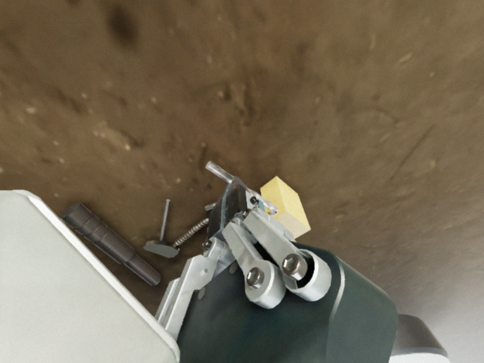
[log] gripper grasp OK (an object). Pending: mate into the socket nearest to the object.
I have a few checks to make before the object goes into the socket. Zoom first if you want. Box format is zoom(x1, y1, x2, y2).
zoom(220, 170, 320, 270)
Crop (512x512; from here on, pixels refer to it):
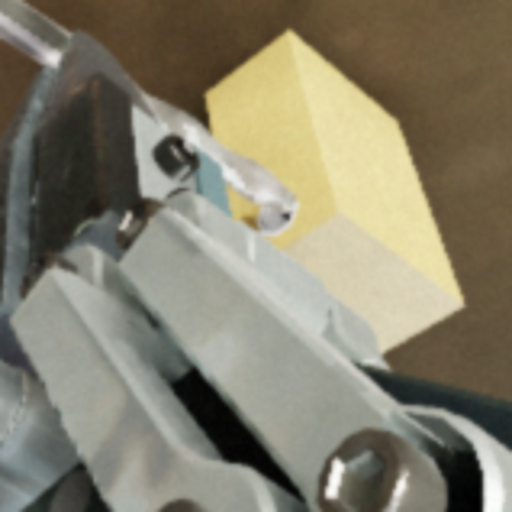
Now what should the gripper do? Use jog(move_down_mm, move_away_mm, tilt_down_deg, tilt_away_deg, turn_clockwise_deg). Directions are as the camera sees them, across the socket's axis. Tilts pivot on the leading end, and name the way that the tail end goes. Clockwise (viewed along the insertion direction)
jog(2.1, 2.0, -2, -1, 0)
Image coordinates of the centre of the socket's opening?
(277, 213)
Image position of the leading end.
(283, 202)
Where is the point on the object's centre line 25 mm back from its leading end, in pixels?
(178, 132)
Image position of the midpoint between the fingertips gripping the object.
(77, 48)
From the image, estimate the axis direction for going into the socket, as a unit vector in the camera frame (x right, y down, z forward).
[0.71, 0.52, 0.48]
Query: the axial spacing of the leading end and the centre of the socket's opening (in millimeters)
1.9 mm
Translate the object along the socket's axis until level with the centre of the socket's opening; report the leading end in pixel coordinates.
(290, 207)
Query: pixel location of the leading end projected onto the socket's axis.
(269, 208)
